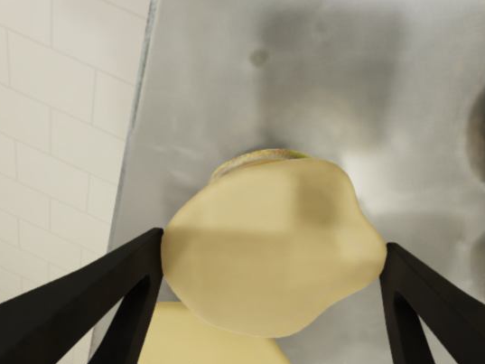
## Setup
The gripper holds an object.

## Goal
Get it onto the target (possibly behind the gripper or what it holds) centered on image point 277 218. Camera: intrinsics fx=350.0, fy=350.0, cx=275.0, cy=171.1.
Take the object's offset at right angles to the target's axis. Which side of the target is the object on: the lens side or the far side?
the far side
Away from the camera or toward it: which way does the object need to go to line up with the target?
toward
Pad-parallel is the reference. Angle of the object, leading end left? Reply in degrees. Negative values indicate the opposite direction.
0
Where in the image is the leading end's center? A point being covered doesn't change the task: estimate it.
[279, 242]
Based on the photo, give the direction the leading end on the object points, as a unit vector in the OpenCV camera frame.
[0.03, -0.48, 0.87]
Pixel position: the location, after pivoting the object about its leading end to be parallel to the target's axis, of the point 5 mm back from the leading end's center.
[275, 252]
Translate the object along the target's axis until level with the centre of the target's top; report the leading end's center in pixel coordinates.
[285, 224]
